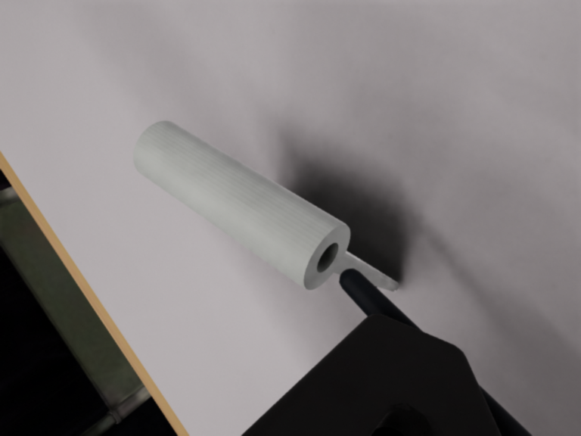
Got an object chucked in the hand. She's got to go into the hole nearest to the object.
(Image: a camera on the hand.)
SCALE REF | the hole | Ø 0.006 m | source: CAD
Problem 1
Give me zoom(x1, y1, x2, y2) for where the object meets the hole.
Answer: zoom(280, 200, 410, 330)
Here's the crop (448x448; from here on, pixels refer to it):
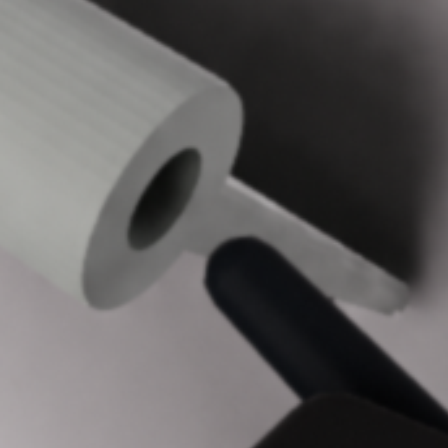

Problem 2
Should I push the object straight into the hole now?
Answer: No. Tilt the object's rear end 12 deg up in the image and 4 deg farther from the camera, pivoting on its leading end. Move the object 0.7 mm up in the image. Then slide it straight in.

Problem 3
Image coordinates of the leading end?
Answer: [219, 251]

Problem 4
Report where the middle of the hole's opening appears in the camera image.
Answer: [165, 199]

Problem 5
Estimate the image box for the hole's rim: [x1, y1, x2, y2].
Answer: [127, 147, 201, 250]

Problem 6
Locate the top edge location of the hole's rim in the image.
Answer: [197, 149]

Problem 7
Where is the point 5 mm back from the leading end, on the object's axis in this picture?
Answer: [288, 320]

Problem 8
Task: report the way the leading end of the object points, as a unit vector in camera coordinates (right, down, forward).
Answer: [-0.60, -0.61, 0.52]

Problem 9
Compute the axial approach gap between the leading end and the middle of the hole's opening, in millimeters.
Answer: 4.0 mm

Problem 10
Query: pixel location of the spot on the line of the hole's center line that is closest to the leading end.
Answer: [229, 240]

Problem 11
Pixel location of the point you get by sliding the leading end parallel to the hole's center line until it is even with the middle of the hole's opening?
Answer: [156, 209]
